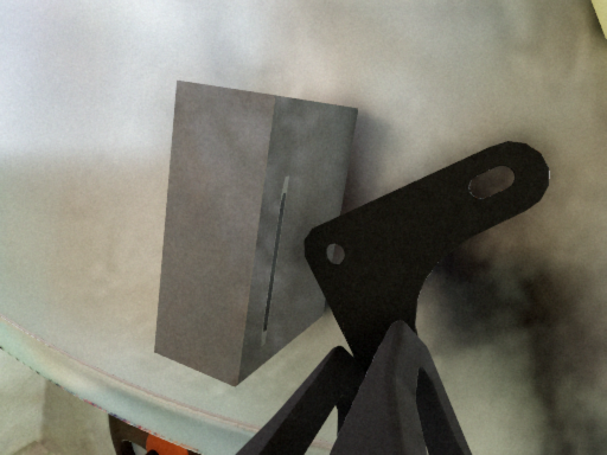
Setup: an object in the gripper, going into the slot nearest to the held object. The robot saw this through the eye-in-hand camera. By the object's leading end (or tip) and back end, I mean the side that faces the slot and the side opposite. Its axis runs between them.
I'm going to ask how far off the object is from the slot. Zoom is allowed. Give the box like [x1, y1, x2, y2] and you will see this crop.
[200, 60, 540, 400]
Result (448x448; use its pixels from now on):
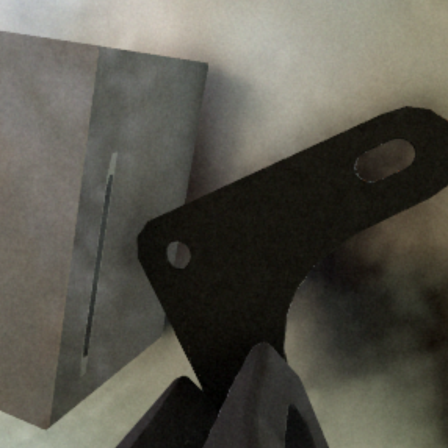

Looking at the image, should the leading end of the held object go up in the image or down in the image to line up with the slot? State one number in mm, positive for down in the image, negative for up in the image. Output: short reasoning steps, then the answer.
Leading end at [137, 236], slot at [97, 269]
Gap along the axis ≈ 5.1 mm
Pushed straight in, it lands at [118, 231]
Its miss has a component of 42.1 px up in the image
Scale that way ≈ 4.14 px/mm
Offset = 42.1 / 4.14 = 10.2 mm
Answer: 10.2

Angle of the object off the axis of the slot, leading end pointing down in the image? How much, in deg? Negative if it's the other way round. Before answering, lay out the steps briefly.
Leading end at [137, 236]
50 mm back along its center line: [336, 323]
If it were straight, that would be at [346, 294]
The difference has a component of 30.5 px down in the image
At about 4.68 px/mm, that's 30.5 / 4.68 = 6.5 mm
Its back end leans asin(6.5 / 50) = 7° that way, so its leading end points up in the image
Answer: -7

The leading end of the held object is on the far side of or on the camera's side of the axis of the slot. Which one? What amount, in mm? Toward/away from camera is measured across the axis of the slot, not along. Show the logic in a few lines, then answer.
Leading end at [137, 236], slot at [97, 269]
Gap along the axis ≈ 5.1 mm
Pushed straight in, it lands at [118, 231]
Its miss has a component of 10.2 px away from the camera
Scale that way ≈ 1.7 px/mm
Offset = 10.2 / 1.7 = 6.0 mm
Answer: far side, 6.0 mm

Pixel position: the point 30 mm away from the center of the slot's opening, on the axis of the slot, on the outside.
[216, 305]

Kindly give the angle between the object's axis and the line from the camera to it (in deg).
68 deg

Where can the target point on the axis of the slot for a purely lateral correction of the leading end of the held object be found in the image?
[116, 275]
